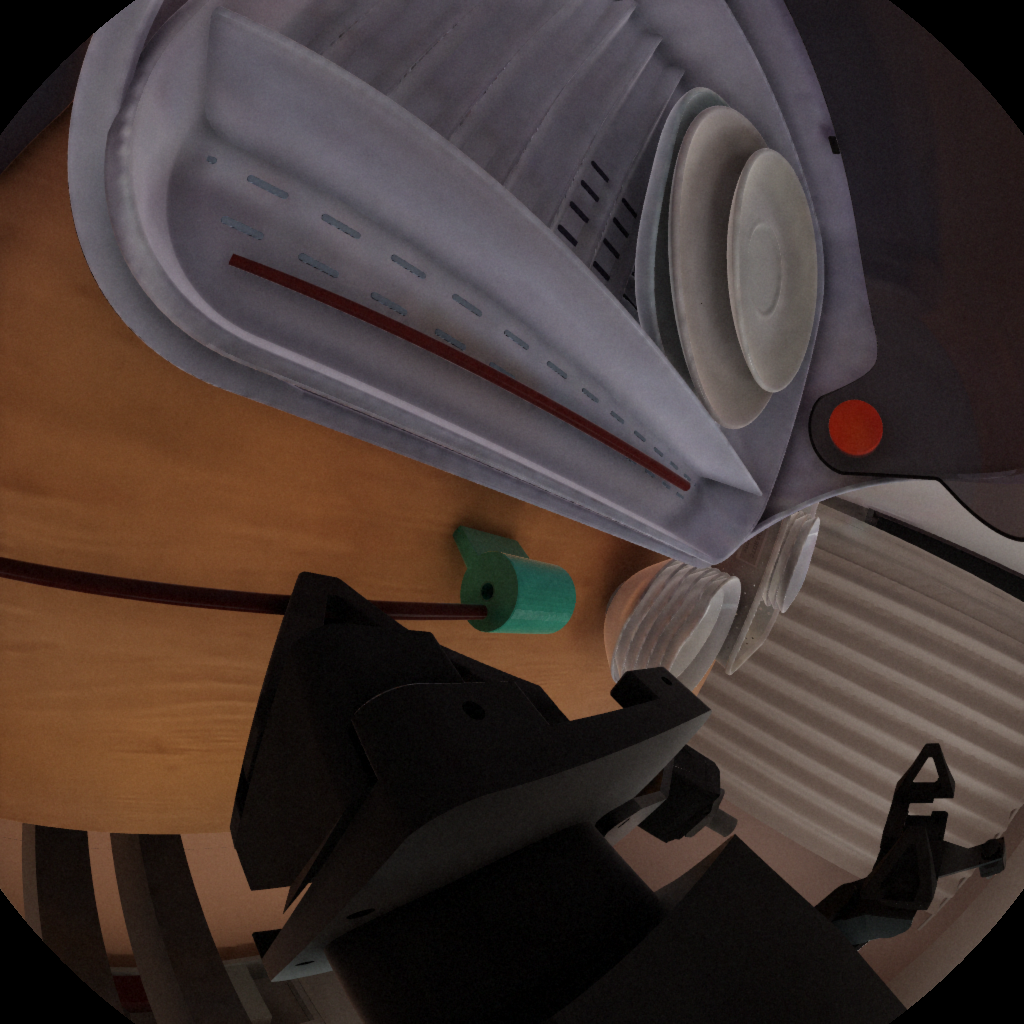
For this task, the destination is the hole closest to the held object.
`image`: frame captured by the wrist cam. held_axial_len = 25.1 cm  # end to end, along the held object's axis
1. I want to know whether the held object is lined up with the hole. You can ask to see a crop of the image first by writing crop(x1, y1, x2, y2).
crop(420, 570, 520, 670)
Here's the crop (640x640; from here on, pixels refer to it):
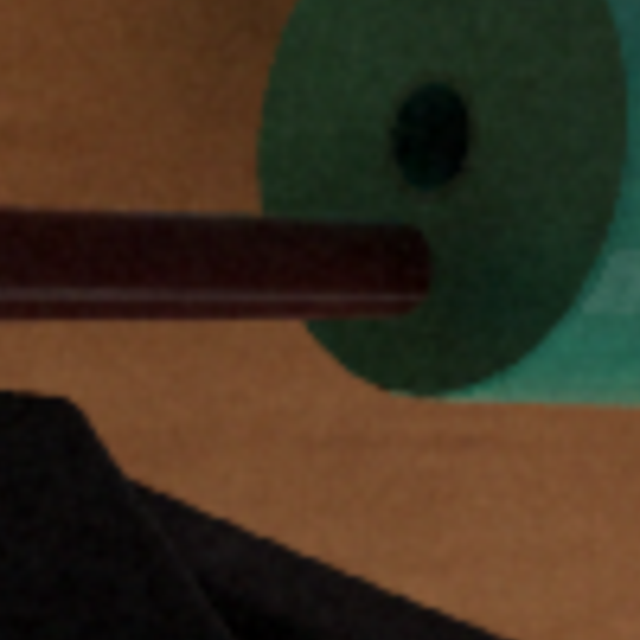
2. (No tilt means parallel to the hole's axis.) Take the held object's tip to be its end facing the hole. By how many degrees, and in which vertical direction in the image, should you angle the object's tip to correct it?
3° down
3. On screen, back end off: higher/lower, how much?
Lower, 3°
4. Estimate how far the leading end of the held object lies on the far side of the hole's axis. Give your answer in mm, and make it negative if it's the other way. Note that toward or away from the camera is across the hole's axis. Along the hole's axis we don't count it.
-2.4
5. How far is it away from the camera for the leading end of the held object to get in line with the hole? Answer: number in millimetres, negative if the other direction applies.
2.4
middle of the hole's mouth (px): (431, 136)
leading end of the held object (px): (395, 267)
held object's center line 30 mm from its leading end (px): (50, 264)
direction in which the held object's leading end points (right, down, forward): [0.61, 0.17, 0.77]
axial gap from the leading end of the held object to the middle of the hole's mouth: 4.3 mm
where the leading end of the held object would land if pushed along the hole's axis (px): (441, 271)
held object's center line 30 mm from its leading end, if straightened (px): (28, 231)
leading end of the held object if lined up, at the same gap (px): (385, 130)
